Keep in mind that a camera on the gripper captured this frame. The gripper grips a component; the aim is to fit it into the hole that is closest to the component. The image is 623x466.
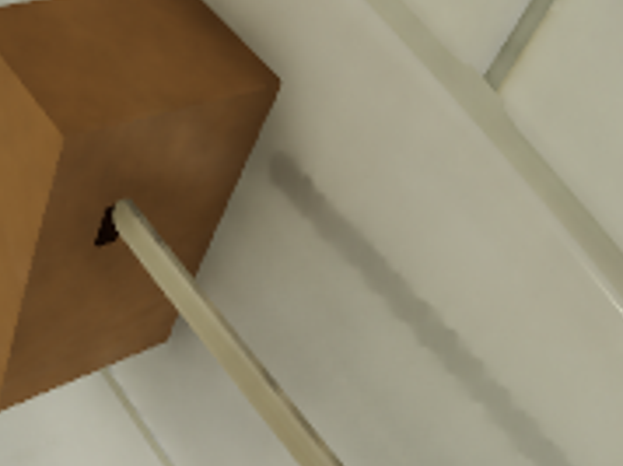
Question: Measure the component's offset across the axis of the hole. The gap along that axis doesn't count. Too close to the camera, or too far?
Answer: Too close.
